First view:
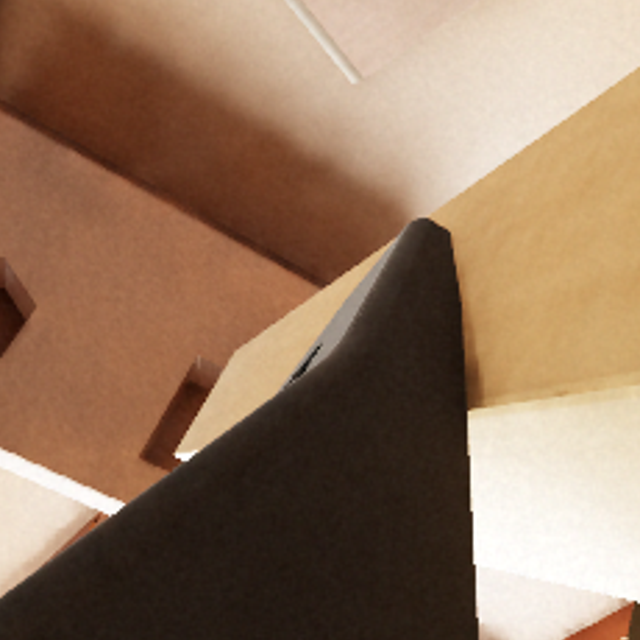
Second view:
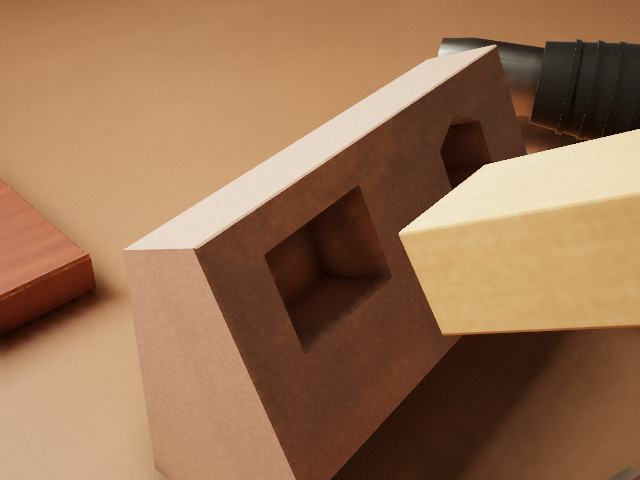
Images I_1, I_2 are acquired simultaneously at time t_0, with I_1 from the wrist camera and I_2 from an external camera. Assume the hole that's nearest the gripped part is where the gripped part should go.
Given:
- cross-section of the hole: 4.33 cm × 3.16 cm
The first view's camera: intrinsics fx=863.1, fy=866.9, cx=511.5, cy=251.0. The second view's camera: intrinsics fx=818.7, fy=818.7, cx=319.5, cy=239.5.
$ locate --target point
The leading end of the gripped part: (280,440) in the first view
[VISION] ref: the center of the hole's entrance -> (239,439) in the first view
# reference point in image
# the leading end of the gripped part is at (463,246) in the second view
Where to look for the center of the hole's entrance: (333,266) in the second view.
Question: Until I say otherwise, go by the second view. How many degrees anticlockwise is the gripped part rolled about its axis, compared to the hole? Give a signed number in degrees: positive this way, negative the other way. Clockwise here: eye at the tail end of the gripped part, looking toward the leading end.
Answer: -1.2
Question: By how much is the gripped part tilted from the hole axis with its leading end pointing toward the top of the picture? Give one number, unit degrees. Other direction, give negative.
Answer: -5.6
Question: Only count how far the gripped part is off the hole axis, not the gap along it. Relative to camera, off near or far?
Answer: Near
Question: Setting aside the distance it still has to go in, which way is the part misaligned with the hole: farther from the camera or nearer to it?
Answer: Nearer
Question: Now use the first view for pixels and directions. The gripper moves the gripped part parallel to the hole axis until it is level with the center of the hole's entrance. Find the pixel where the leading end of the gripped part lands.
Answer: (235,465)
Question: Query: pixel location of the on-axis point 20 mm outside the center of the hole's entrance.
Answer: (256,428)
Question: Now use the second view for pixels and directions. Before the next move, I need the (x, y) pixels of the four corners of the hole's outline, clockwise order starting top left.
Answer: (263,254), (358,184), (392,277), (305,355)
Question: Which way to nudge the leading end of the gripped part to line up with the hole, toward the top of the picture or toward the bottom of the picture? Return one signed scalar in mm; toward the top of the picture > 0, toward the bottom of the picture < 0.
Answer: -5.0
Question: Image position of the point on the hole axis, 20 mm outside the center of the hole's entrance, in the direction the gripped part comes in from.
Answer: (387,266)
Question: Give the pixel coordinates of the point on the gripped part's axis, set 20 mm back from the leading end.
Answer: (535,236)
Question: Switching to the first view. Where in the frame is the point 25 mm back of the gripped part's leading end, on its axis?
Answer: (305,436)
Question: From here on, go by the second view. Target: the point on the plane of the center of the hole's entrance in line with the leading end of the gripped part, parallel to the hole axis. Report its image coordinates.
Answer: (320,249)
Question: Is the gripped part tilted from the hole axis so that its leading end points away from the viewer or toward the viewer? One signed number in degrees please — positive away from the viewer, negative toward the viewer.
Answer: 4.0
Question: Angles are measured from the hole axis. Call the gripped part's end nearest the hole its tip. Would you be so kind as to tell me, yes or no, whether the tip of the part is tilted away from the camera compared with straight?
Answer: Yes
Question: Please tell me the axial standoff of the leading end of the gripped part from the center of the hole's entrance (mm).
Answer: 48.1
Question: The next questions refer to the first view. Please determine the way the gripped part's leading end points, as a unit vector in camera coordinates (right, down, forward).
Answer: [-0.45, 0.22, 0.87]
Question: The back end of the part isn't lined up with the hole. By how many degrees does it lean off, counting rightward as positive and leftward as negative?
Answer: -1.7°
